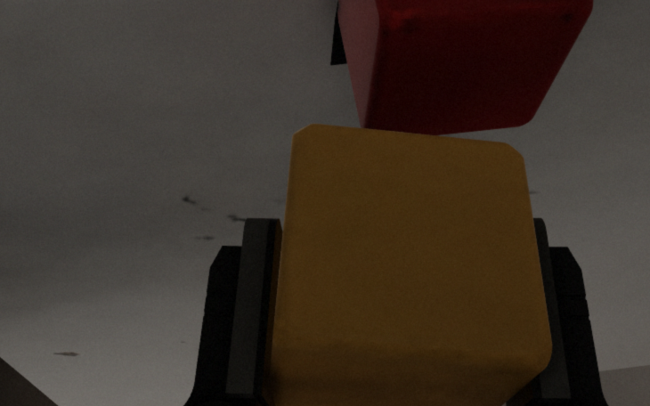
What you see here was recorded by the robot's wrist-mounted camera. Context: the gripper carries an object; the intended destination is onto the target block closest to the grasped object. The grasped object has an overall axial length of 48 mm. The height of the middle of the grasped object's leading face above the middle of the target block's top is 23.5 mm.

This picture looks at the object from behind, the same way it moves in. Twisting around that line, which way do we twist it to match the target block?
Counterclockwise.

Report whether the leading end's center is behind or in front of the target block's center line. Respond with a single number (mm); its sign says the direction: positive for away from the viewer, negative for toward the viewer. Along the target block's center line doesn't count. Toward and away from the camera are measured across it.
0.4

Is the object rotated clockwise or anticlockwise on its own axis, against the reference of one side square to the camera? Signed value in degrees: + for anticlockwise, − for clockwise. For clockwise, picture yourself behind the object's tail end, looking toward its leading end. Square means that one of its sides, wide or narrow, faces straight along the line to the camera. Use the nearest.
-11

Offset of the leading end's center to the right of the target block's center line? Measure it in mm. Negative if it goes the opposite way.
-24.5

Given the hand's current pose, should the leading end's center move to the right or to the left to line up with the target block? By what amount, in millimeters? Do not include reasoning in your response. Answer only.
right, 24.5 mm

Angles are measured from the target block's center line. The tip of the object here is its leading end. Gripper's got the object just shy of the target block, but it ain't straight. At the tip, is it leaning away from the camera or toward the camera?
Away

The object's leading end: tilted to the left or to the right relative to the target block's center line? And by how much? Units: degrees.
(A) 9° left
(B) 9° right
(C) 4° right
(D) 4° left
B

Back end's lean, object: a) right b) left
b

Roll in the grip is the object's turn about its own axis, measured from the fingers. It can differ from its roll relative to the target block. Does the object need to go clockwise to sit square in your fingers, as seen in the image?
No

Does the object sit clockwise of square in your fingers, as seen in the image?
Yes

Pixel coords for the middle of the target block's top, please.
[468, 83]

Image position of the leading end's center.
[389, 193]

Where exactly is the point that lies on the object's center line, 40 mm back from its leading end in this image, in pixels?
[390, 357]

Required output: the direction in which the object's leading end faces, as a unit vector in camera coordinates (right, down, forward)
[0.05, -0.84, 0.54]

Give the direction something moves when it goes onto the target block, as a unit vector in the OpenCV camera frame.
[-0.14, -0.88, 0.45]

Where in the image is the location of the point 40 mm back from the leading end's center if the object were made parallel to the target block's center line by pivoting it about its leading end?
[426, 361]

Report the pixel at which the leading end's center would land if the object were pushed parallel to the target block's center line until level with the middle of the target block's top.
[371, 112]

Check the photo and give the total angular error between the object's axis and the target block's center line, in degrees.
13°
